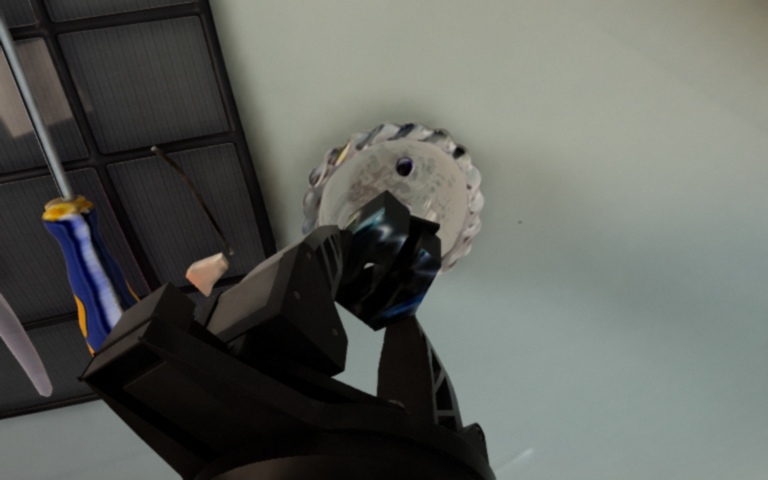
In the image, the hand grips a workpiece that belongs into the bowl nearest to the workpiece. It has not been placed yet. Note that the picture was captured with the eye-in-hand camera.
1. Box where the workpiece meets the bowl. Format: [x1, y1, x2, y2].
[150, 40, 530, 420]
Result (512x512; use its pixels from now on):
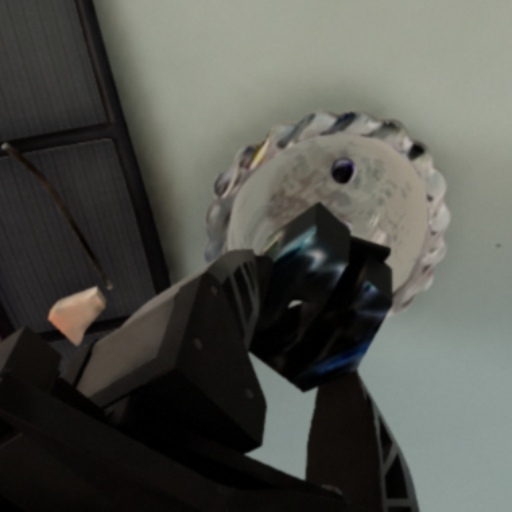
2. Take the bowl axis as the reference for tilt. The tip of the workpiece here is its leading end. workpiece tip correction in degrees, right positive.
-16
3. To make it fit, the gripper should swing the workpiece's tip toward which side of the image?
Left
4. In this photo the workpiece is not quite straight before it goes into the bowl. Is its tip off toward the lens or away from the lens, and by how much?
Toward the lens, 4°
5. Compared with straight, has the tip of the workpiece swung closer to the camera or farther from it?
closer
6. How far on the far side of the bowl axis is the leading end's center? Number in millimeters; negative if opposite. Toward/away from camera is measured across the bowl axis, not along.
1
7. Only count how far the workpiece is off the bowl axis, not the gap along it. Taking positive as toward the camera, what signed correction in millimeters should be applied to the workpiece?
+1 mm
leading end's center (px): [315, 286]
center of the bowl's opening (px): [330, 236]
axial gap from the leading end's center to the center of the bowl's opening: 28 mm
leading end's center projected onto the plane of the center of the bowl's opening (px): [303, 250]
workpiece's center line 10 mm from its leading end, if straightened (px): [320, 301]
